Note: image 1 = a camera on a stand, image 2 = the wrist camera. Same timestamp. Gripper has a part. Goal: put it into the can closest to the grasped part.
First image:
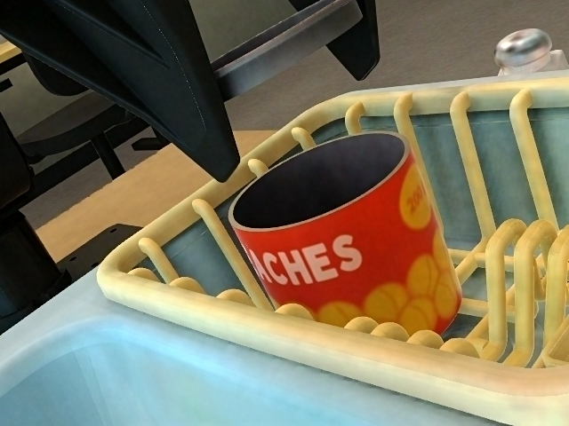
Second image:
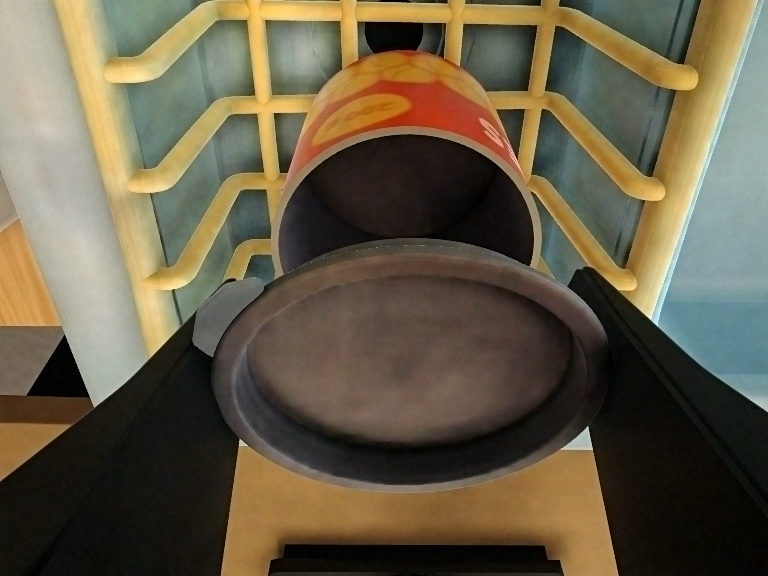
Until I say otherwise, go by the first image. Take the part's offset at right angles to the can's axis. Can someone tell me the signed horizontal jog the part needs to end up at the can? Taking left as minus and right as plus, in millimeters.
-2 mm
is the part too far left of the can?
no
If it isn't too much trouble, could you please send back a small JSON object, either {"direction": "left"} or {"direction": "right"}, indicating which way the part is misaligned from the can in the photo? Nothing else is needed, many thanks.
{"direction": "right"}
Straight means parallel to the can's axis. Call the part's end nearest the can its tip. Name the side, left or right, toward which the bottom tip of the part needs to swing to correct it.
left
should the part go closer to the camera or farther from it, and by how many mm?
farther from the camera, 2 mm
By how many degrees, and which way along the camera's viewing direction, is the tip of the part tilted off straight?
7° toward the camera
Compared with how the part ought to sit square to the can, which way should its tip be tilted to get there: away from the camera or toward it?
Away from the camera
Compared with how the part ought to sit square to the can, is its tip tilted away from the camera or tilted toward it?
Toward it
